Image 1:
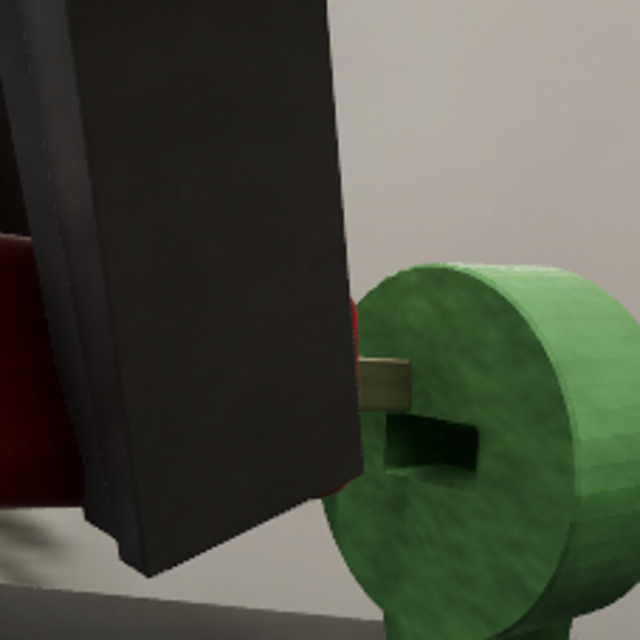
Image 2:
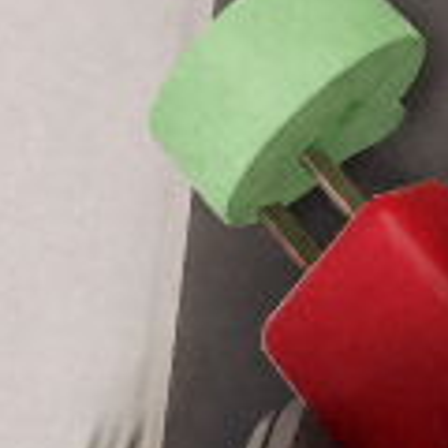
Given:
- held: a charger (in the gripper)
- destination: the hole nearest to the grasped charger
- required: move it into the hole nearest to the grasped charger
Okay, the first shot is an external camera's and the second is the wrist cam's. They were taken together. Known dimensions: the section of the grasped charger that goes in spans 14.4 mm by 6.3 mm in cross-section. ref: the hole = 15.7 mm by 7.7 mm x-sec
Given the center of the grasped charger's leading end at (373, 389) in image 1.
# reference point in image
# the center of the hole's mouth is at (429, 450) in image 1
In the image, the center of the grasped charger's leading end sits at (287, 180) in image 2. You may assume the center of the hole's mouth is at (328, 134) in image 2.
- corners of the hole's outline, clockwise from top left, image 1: (386, 409), (479, 426), (476, 494), (383, 471)
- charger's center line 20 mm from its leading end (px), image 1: (241, 385)
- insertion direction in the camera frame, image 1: [0.73, 0.07, 0.68]
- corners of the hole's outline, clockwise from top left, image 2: (350, 100), (367, 100), (307, 166), (288, 169)
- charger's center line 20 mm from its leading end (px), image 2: (368, 274)
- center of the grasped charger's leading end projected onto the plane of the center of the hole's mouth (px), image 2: (280, 171)
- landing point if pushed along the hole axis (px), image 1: (384, 389)
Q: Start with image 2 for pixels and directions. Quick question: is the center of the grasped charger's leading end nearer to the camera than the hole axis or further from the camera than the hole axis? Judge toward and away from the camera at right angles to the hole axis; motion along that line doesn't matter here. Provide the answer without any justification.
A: nearer
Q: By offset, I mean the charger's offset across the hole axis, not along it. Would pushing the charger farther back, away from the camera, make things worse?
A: No
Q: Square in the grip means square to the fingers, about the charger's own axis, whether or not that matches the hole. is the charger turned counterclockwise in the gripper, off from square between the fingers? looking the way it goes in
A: yes
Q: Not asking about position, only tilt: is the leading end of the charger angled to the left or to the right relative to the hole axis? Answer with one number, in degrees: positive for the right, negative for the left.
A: +1.5
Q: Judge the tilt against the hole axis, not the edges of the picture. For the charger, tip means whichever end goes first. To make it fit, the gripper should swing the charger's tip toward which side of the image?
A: Left
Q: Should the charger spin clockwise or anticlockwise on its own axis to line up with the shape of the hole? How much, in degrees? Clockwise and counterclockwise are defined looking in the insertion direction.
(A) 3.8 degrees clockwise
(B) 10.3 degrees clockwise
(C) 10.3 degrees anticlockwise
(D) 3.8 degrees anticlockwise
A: B
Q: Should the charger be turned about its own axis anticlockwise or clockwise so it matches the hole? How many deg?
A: 10.3 degrees clockwise
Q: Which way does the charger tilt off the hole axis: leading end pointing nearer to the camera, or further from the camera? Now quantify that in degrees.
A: 3.8 degrees further
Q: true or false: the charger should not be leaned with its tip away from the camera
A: true
